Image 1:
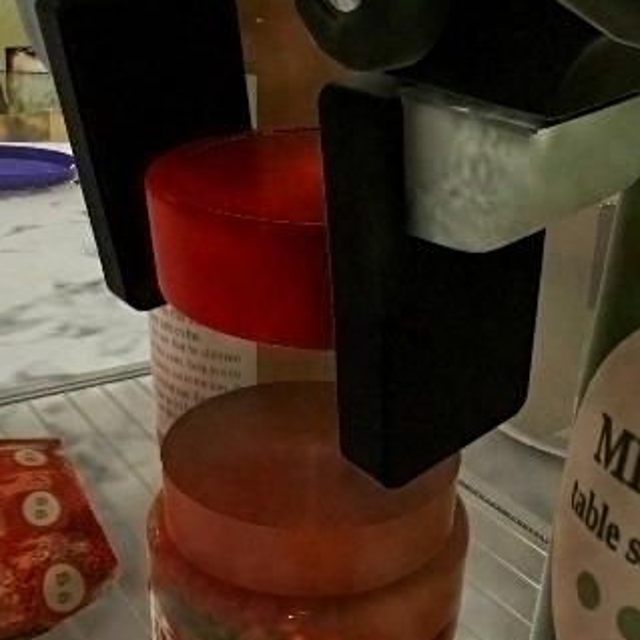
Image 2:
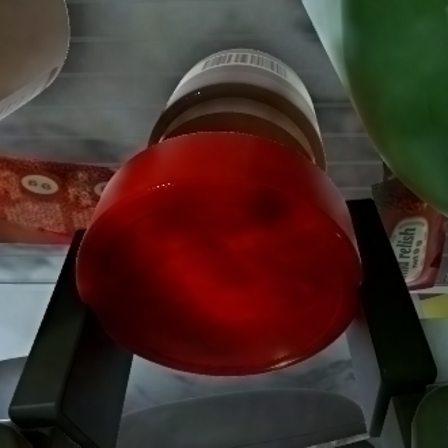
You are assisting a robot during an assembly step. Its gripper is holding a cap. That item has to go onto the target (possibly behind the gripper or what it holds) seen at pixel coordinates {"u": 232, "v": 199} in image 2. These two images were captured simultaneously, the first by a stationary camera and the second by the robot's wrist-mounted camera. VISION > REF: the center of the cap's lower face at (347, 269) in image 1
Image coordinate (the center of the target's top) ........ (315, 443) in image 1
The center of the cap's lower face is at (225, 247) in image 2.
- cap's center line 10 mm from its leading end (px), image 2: (222, 288)
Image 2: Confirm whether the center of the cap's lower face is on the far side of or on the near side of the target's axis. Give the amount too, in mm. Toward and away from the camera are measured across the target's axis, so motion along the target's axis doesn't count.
3.7 mm to the near side
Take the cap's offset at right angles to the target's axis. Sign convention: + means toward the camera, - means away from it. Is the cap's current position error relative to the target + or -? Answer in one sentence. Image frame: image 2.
The error is +.
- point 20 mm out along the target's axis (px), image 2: (225, 250)
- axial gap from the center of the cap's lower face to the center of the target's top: 24.0 mm
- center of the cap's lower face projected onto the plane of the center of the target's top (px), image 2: (234, 184)
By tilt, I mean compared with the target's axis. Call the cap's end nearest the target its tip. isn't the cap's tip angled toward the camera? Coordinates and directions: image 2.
yes
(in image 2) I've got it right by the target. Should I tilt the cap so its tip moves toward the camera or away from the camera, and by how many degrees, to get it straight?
Tip away from the camera, 5°
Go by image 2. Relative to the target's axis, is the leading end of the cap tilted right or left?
left
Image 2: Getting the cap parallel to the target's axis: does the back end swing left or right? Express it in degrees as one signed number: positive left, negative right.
2
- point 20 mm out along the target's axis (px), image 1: (319, 302)
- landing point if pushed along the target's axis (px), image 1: (340, 438)
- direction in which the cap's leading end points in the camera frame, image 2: [0.00, -0.68, 0.74]
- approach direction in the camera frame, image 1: [-0.09, 0.88, 0.46]
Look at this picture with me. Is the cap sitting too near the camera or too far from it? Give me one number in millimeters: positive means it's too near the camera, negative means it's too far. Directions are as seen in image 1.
-1.5 mm
